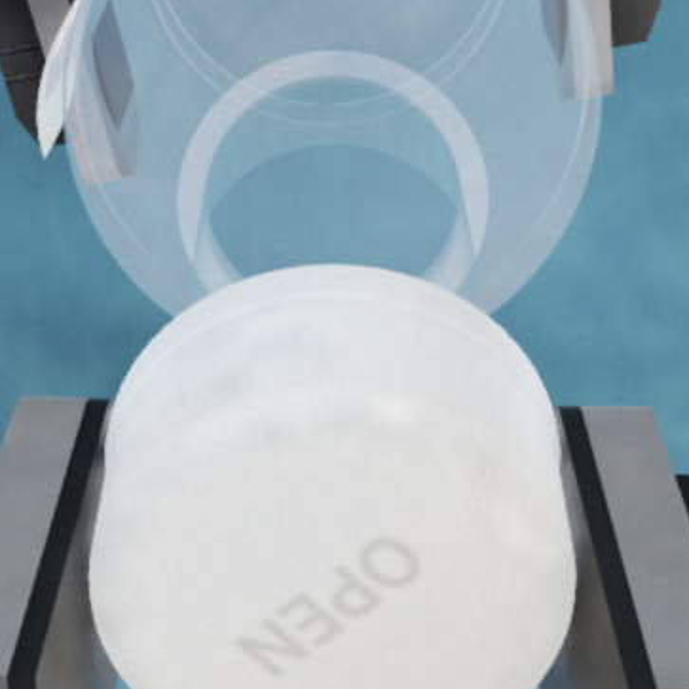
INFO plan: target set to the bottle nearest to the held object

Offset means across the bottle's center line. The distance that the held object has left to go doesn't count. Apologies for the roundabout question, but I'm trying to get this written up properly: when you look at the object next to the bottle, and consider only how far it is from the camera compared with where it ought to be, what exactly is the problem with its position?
It's too far from the camera

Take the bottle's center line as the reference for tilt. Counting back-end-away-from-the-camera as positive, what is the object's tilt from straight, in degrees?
7 degrees

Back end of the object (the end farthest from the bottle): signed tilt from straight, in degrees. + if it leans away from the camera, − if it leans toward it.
7°
